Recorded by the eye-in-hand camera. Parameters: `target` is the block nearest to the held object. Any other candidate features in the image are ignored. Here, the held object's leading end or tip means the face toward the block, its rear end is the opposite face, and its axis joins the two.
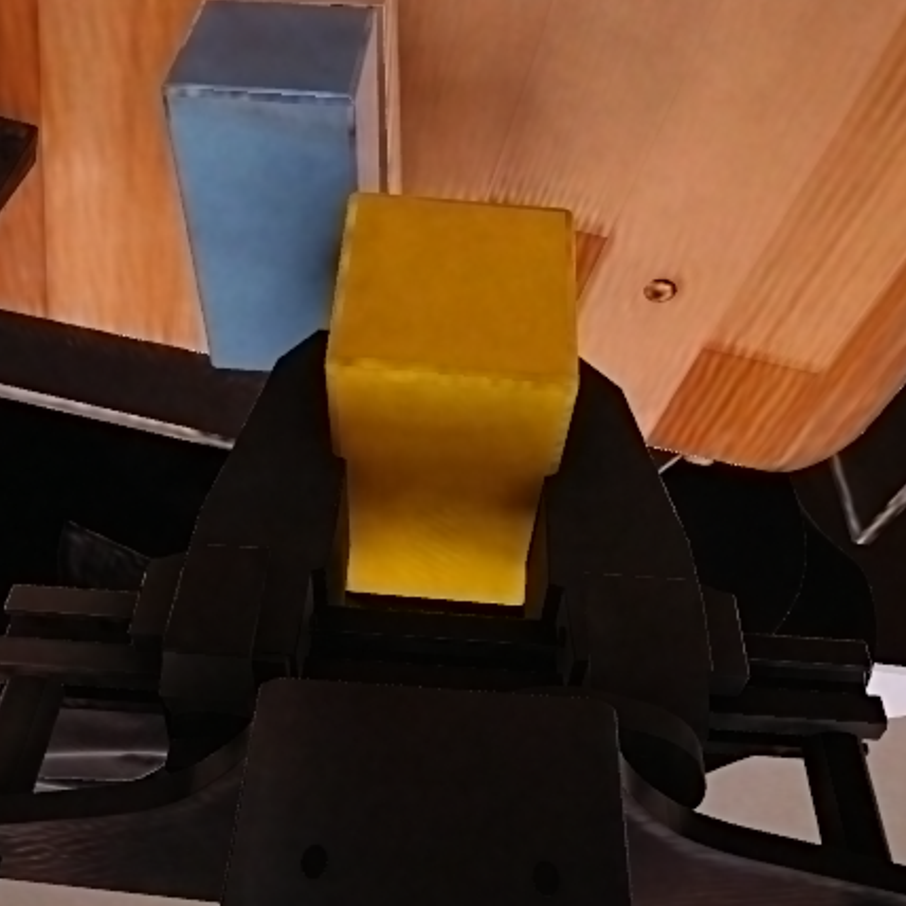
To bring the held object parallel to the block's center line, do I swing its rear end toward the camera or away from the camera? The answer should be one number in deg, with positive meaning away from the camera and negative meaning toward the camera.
-6

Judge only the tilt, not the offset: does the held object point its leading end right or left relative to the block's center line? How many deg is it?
Left, 1°

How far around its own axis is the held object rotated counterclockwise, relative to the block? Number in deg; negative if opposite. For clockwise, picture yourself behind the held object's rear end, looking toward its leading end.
-1

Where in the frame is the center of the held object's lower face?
(451, 337)

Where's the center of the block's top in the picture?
(273, 251)

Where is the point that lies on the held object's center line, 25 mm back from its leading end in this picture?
(441, 484)

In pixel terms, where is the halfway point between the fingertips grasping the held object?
(447, 396)

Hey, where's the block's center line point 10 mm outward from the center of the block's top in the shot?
(261, 293)

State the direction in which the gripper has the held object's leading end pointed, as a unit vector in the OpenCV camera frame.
[0.07, -0.75, 0.66]

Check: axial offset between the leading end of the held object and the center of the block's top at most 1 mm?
No

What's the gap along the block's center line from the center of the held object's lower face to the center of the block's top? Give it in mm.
16 mm

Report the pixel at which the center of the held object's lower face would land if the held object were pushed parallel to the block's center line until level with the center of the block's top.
(457, 266)

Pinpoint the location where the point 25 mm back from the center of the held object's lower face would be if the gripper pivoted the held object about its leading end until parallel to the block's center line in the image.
(440, 472)
